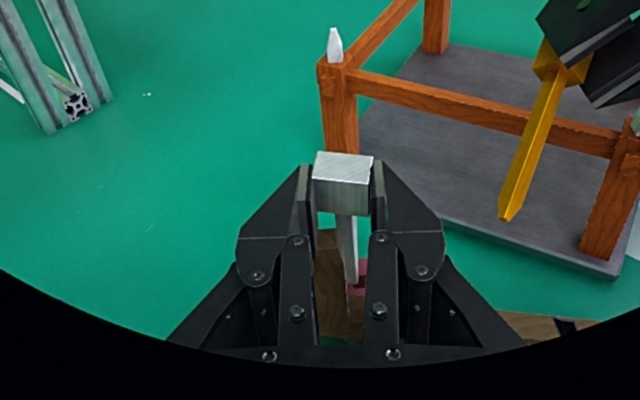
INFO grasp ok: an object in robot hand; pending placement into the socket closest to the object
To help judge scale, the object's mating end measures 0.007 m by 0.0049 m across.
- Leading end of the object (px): x=350, y=281
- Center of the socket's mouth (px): x=362, y=281
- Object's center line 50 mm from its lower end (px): x=346, y=223
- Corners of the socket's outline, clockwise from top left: x=352, y=275, x=372, y=274, x=373, y=287, x=353, y=288
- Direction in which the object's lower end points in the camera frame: [0.08, 0.57, 0.81]
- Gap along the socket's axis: 7.9 mm
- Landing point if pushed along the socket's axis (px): x=351, y=291

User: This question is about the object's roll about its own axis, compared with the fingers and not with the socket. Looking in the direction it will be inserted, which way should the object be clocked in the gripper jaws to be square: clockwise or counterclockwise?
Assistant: Counterclockwise

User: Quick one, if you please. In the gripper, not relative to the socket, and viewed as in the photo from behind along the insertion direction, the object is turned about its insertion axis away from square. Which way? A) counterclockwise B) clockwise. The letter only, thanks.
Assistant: B

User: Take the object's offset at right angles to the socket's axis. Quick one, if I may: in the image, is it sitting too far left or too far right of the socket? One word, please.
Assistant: left

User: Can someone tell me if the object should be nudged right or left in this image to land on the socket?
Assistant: It should be nudged right.

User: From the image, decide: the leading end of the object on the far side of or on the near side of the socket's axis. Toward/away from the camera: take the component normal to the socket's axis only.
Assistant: Near side

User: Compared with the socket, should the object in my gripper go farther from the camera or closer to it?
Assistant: It should go farther from the camera.

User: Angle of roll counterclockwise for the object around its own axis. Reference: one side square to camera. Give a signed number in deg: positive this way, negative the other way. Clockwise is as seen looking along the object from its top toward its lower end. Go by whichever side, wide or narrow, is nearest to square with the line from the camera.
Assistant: -13.0

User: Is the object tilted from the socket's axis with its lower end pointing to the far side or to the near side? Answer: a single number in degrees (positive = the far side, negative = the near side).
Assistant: 9.6

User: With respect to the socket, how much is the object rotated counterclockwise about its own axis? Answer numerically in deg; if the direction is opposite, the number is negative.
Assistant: -12.4

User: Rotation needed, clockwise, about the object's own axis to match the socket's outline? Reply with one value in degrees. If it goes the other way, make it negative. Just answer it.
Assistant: -12.4
